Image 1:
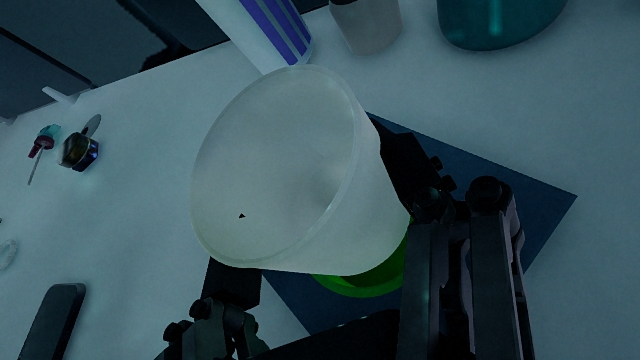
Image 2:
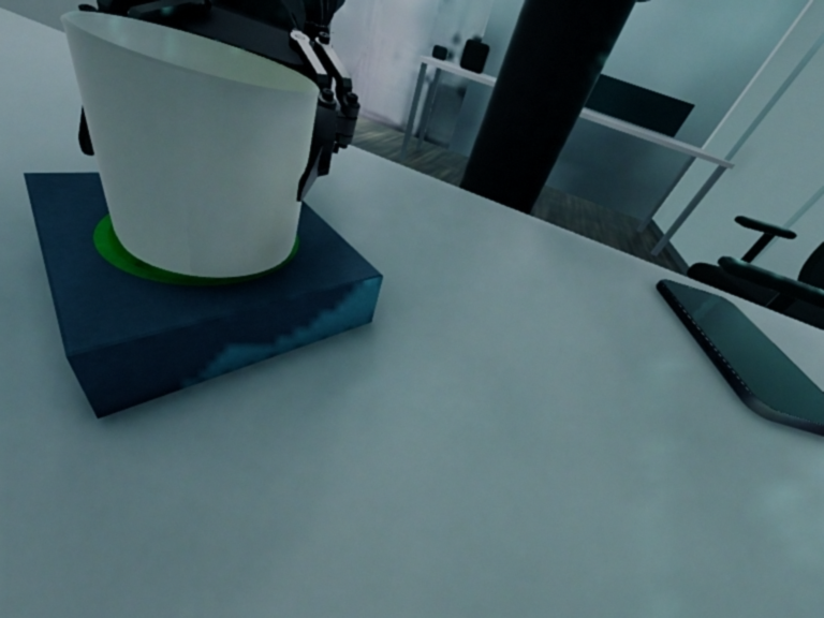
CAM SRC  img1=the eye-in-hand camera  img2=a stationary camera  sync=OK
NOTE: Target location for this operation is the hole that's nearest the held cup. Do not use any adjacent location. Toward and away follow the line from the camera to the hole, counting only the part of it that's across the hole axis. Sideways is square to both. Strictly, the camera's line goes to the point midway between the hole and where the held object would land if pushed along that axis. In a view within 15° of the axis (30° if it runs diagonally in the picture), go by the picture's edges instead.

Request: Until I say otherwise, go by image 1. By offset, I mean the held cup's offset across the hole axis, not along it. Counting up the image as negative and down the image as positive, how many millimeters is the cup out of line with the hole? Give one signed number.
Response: -4 mm

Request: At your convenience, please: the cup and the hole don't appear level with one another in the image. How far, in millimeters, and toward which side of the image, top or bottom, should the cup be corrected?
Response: Toward the bottom, 4 mm

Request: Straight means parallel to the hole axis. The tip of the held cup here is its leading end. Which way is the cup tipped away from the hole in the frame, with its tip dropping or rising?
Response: rising

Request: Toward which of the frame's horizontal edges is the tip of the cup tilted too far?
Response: Toward the top edge

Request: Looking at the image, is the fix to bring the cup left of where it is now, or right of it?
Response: The fix is to bring it right.

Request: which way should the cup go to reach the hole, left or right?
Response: right

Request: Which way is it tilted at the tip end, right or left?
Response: right
